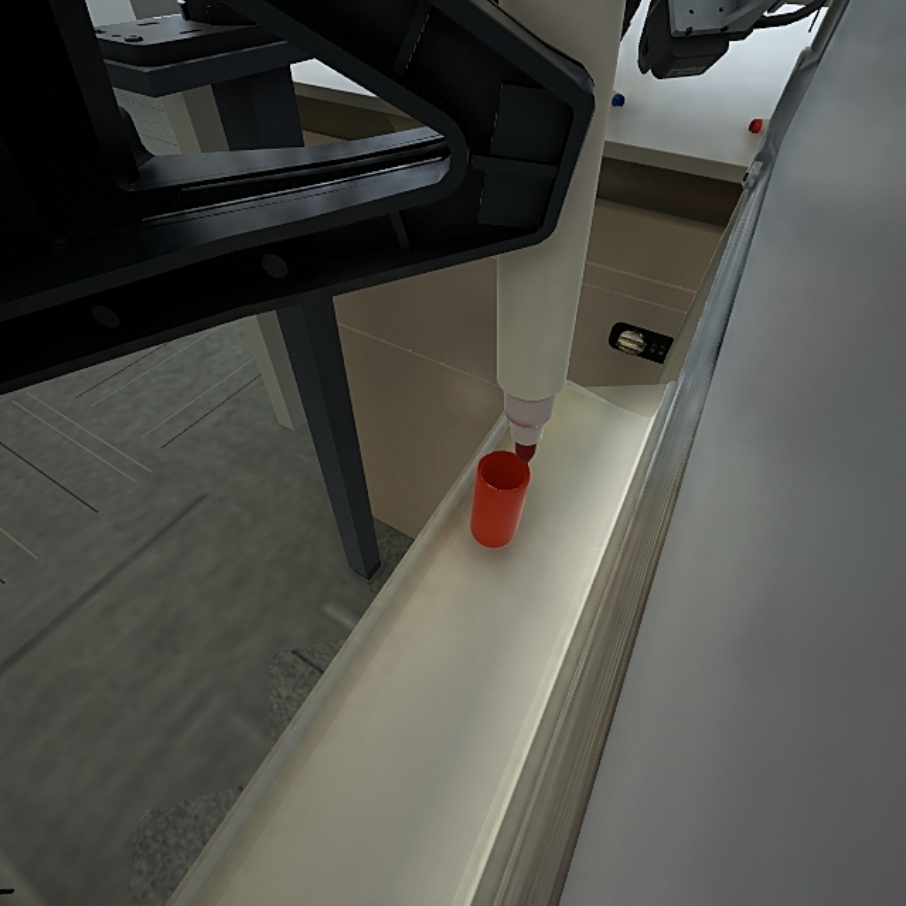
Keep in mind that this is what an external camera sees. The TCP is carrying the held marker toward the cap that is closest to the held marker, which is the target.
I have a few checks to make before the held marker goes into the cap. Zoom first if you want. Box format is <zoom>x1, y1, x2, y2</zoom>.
<zoom>420, 300, 630, 510</zoom>
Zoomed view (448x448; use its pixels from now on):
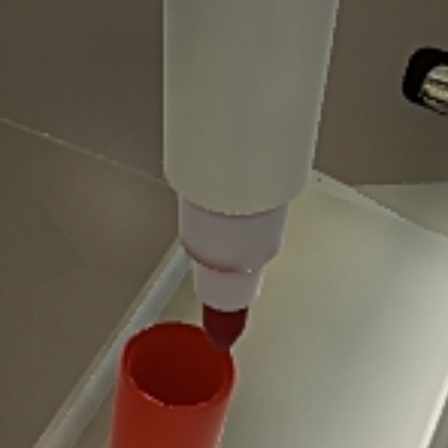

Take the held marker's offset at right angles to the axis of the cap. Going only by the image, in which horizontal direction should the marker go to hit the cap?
Leftward

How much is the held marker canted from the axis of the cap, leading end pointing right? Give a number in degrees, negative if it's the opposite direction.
4

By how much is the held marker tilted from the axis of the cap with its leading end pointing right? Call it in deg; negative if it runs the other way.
4
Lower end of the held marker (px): [222, 345]
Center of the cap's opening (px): [178, 364]
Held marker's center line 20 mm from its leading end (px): [236, 169]
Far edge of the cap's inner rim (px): [185, 328]
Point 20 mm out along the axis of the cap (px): [204, 199]
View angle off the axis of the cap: 40 deg
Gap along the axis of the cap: 3.0 mm
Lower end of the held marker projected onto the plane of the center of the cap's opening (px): [217, 366]
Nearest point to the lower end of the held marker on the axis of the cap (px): [181, 342]
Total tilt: 4 deg
